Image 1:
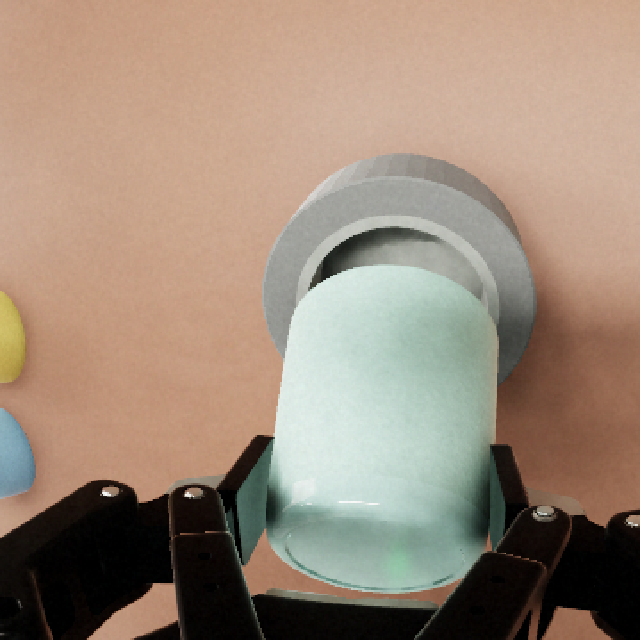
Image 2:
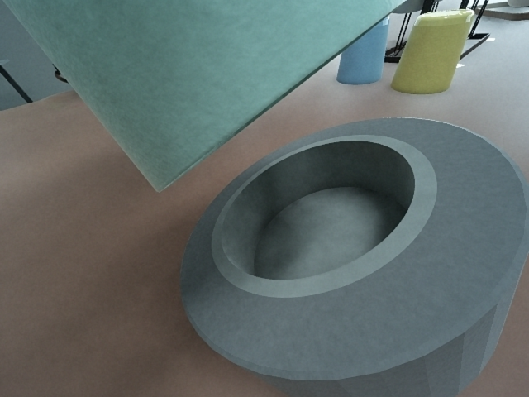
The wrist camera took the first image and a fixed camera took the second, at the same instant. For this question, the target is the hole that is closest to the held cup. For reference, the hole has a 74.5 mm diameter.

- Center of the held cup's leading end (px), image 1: [393, 348]
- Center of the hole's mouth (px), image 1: [396, 312]
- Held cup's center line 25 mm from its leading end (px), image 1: [388, 402]
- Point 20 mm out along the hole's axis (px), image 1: [392, 337]
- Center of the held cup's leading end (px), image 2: [263, 112]
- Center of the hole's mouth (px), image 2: [299, 192]
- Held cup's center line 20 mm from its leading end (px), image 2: [219, 47]
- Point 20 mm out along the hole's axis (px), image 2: [278, 150]
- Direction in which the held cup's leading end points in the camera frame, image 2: [0.58, 0.75, 0.31]
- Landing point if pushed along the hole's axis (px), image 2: [304, 197]
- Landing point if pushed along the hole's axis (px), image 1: [400, 304]
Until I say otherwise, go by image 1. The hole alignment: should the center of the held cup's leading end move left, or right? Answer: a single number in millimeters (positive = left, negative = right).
1
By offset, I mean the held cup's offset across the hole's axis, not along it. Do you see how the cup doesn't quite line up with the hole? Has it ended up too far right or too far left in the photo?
It's ended up too far right.
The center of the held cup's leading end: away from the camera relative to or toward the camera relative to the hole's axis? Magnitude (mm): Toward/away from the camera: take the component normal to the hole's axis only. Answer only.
4 mm toward
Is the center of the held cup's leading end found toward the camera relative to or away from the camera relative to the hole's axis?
Toward
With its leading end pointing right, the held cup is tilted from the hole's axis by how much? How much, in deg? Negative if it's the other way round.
-3
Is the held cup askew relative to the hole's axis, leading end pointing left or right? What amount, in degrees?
3 degrees left
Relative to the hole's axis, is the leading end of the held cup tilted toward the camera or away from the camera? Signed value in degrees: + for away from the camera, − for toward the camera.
-13
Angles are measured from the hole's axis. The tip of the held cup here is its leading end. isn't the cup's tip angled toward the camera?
yes
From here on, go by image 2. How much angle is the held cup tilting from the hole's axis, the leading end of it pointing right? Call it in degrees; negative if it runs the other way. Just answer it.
8
